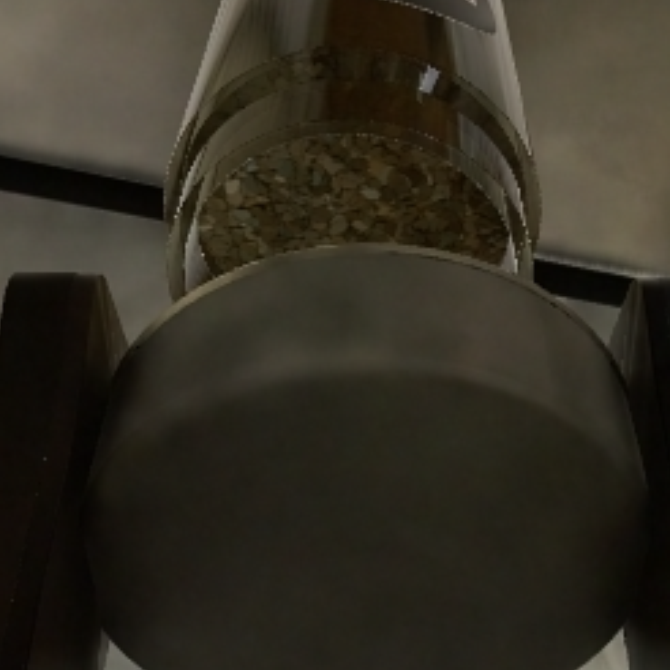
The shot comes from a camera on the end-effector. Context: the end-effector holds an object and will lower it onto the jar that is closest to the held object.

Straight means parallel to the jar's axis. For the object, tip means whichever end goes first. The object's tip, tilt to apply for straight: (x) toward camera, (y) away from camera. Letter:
y

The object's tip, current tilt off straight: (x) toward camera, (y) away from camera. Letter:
x

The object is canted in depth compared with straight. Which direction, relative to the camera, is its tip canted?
Toward the camera

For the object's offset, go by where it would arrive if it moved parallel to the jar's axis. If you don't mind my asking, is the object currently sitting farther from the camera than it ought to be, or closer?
closer

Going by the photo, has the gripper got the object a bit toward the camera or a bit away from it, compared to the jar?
A bit toward the camera, 2.5 mm.

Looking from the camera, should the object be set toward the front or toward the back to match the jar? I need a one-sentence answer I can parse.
It should be set toward the back.

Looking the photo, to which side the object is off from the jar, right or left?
Right

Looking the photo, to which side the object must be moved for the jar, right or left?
Left
